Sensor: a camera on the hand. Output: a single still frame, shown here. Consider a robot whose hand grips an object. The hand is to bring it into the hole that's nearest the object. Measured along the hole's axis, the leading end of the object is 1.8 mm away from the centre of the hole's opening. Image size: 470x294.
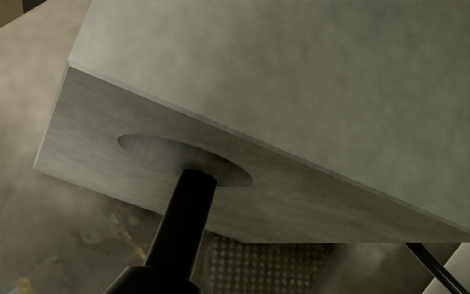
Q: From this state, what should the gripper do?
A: Swing the object's back end 6.2° away from the camera, pivoting on its leading end. Move the object 3 mm left. Then guide it straight in.
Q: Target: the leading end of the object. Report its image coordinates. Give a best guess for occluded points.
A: [199, 177]
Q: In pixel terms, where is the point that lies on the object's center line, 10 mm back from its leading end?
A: [182, 226]
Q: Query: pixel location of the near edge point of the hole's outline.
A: [190, 144]
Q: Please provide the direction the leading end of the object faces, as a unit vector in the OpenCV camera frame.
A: [0.28, -0.88, 0.39]
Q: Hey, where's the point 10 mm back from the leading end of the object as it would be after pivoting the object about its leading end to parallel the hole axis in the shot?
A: [183, 227]
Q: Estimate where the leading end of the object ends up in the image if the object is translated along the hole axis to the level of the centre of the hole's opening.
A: [202, 168]
